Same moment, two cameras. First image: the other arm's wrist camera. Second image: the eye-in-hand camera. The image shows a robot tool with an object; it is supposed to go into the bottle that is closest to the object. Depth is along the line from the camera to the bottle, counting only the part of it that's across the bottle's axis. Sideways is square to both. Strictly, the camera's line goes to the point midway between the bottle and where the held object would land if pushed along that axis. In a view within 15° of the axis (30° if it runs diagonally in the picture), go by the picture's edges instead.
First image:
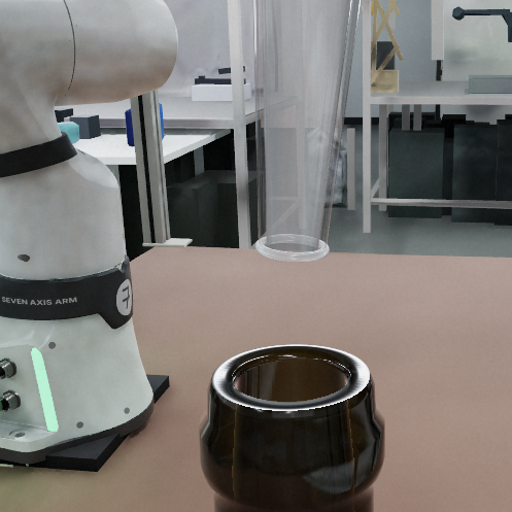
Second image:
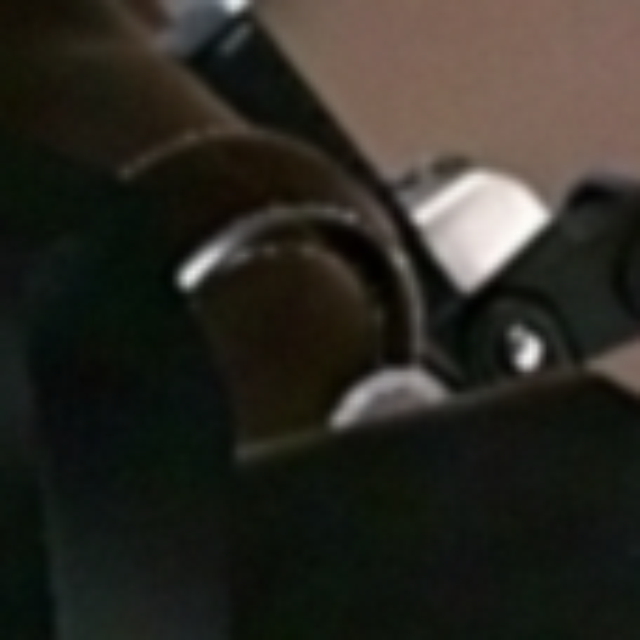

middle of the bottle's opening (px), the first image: (291, 375)
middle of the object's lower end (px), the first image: (292, 252)
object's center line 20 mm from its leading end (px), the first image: (298, 132)
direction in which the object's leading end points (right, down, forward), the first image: [-0.07, 0.95, 0.30]
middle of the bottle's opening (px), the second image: (280, 357)
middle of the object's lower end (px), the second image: (387, 441)
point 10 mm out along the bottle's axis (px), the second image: (323, 396)
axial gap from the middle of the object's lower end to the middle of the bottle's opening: 22 mm
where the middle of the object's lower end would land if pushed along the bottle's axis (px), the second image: (286, 352)
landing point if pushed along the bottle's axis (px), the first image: (295, 375)
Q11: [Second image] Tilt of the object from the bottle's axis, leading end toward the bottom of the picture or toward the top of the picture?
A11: down
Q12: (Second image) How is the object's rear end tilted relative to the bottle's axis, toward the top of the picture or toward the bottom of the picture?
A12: up
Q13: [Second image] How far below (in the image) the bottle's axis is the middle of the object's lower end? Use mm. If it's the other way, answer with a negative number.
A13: -1
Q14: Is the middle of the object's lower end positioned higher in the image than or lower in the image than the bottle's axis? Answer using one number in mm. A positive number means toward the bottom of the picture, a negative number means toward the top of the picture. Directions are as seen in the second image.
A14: -1
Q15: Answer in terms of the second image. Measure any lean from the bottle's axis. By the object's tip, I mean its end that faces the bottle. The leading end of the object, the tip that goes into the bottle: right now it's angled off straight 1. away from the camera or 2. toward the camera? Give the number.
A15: 2
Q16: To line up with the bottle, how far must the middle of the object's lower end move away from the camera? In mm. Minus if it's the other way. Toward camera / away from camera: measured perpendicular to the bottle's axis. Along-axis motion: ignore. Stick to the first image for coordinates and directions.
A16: 0
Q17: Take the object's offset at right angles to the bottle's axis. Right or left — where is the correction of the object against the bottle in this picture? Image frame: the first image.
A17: Left
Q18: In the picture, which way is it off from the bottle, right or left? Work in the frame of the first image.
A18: right
